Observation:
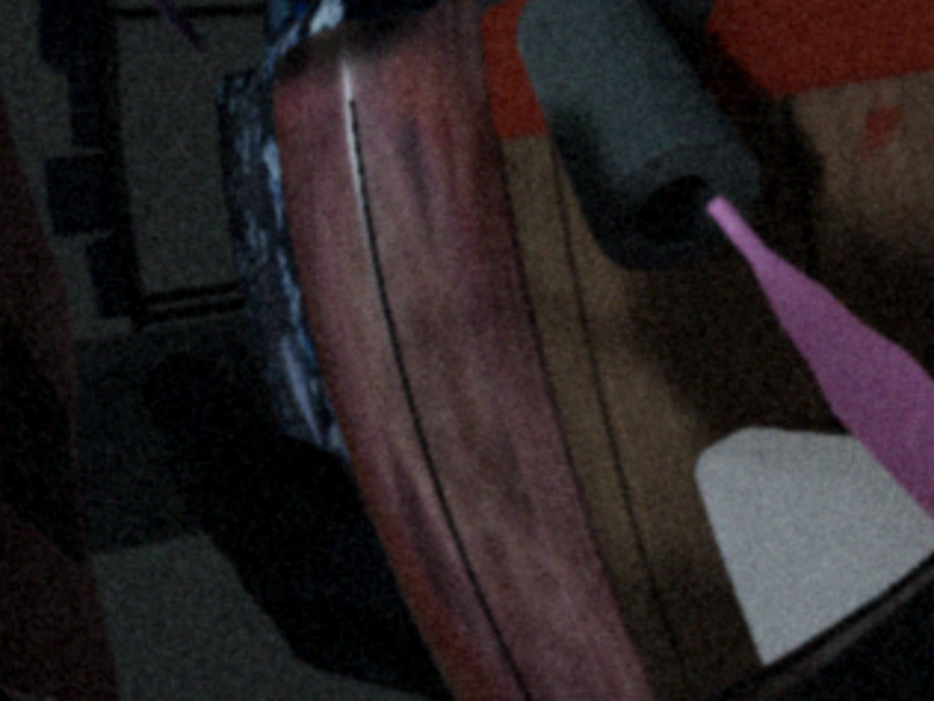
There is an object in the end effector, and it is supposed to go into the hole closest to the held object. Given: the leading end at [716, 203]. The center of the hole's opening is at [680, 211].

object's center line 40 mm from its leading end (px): [927, 444]
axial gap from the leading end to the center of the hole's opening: 4 mm
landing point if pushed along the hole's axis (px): [702, 181]

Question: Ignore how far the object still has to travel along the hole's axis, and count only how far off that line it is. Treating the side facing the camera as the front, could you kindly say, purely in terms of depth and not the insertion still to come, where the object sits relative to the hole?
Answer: In front of it

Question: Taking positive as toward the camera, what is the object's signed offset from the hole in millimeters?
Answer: +3 mm

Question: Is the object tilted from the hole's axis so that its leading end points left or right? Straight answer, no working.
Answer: left

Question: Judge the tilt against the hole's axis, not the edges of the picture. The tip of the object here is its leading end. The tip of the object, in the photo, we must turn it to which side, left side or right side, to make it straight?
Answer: right

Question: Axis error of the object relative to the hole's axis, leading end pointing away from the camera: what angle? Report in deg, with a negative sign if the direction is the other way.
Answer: -13

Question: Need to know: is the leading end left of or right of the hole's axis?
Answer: right

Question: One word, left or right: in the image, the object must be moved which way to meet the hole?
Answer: left
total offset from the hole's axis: 6 mm
